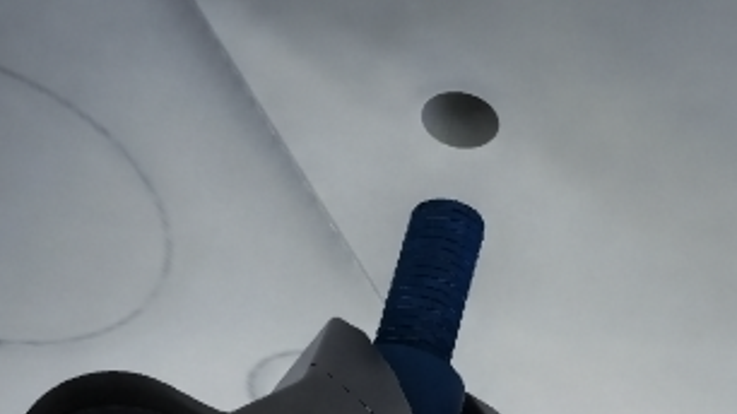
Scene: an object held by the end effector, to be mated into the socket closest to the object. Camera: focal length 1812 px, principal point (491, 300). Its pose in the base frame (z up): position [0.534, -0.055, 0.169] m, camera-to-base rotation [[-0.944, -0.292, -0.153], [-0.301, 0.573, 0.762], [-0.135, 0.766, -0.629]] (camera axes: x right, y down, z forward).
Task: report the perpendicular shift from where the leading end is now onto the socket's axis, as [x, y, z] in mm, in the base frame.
[0.3, 4.7, 0.0]
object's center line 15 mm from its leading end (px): (416, 335)
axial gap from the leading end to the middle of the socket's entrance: 20 mm
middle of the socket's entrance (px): (459, 121)
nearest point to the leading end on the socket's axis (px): (433, 246)

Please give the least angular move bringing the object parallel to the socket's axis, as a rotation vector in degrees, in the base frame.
[6, -2, 0]
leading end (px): (448, 221)

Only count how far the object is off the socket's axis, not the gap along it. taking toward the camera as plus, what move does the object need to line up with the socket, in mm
-5 mm

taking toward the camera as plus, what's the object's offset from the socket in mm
+5 mm
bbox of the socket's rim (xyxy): [421, 93, 498, 148]

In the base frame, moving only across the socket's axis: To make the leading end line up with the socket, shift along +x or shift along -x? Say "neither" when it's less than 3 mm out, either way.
neither

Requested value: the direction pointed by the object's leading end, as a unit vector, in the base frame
[-0.04, -0.11, -0.99]

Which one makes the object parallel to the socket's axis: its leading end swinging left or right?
left

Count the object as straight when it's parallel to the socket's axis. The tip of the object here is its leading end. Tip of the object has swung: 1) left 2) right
2
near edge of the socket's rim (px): (465, 94)
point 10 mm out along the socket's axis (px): (446, 183)
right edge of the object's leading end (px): (485, 230)

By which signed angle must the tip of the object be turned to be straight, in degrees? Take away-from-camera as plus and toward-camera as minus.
+5.6°

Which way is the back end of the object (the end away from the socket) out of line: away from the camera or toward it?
Away from the camera
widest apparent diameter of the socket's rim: 77 px
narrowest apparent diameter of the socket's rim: 54 px

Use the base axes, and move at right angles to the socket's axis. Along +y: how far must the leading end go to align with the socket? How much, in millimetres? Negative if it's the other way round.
5
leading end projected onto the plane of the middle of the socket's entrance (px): (474, 95)
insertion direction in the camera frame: [0.14, -0.77, 0.63]
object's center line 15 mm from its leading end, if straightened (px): (426, 329)
